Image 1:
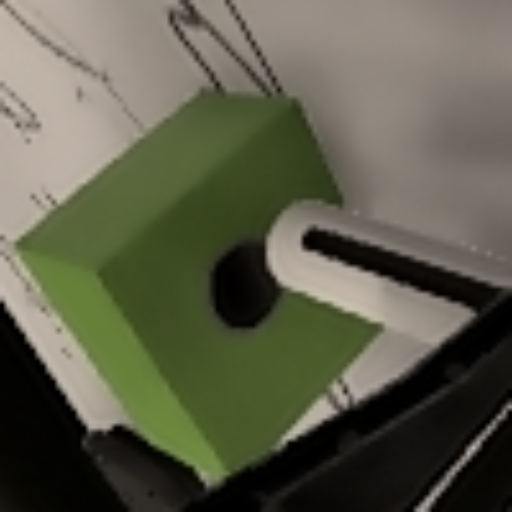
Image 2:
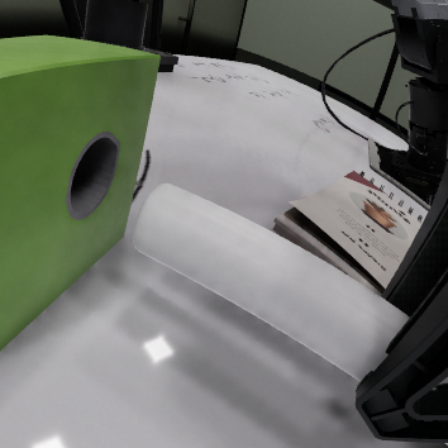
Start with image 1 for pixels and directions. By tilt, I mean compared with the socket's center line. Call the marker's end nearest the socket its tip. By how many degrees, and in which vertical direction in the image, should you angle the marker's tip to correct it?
4.4° down

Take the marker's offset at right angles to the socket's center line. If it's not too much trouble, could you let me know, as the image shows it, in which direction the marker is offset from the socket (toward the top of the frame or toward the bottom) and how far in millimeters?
Toward the top of the frame, 10 mm
